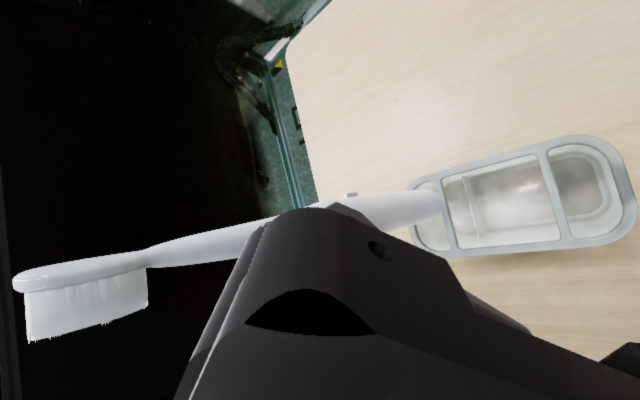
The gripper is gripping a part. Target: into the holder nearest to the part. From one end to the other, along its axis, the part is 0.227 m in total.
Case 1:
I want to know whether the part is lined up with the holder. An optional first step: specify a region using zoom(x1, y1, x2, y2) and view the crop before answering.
zoom(340, 80, 540, 280)
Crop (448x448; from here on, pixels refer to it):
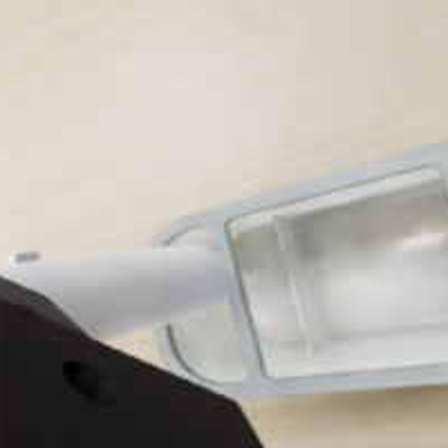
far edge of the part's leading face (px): [165, 287]

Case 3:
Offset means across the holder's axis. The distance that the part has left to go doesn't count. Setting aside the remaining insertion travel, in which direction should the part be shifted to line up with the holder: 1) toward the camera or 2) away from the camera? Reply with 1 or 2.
2

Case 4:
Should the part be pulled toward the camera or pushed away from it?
pushed
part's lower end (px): [195, 278]
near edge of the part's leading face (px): [228, 269]
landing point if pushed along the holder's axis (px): [226, 272]
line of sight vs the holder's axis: 22°
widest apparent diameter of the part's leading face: 68 px
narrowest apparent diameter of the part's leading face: 65 px
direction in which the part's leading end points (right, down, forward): [0.67, -0.06, 0.74]
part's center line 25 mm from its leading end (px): [167, 284]
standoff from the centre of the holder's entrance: 31.6 mm
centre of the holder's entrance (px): [194, 309]
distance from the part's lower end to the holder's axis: 20.3 mm
